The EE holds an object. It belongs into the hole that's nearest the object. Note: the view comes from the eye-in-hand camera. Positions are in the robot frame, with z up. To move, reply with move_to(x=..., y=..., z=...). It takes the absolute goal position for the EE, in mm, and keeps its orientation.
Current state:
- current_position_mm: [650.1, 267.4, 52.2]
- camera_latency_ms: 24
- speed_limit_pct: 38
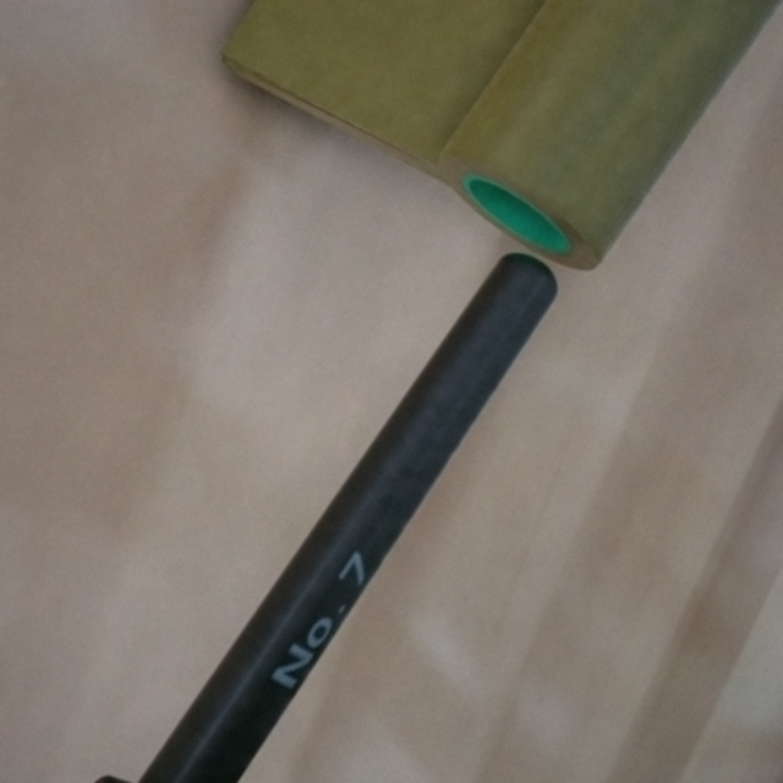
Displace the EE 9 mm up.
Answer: move_to(x=650.1, y=267.4, z=61.2)
